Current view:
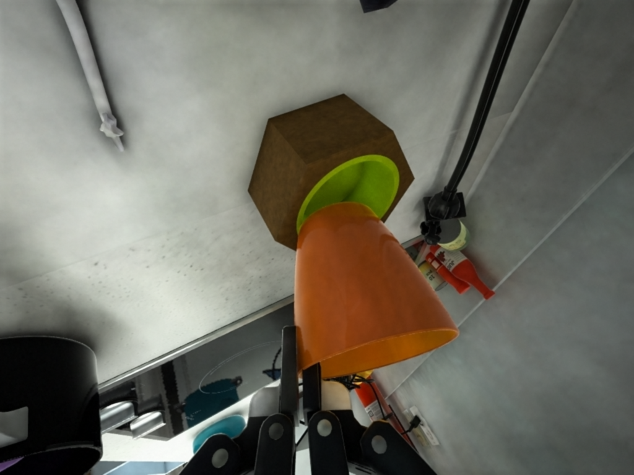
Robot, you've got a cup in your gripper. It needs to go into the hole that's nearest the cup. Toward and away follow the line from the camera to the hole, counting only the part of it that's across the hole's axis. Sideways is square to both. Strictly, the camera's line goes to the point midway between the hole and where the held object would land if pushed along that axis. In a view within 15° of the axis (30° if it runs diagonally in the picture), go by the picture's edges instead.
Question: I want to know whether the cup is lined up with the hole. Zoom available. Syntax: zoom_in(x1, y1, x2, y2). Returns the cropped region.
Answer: zoom_in(230, 80, 540, 390)
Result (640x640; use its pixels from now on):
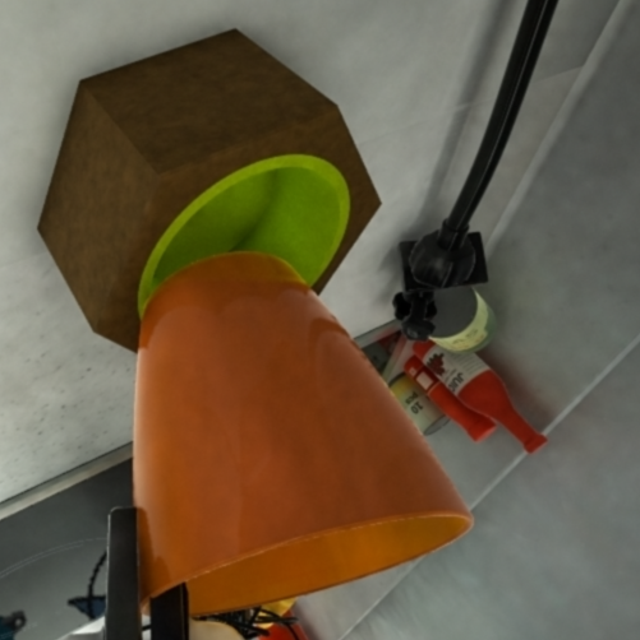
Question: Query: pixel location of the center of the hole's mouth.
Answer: (248, 264)
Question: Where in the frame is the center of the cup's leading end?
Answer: (220, 303)
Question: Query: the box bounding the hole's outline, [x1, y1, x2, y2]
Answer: [149, 167, 339, 342]
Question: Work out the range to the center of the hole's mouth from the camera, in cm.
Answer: 18.4 cm
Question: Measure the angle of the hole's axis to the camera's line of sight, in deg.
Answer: 55
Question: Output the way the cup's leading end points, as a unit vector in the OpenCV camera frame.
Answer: [-0.21, -0.81, 0.55]
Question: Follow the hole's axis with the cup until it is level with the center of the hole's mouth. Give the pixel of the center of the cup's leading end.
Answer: (208, 288)
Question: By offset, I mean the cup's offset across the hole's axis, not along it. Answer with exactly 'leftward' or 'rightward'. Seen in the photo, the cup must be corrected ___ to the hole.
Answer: rightward
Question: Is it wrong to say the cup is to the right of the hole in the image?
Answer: Yes
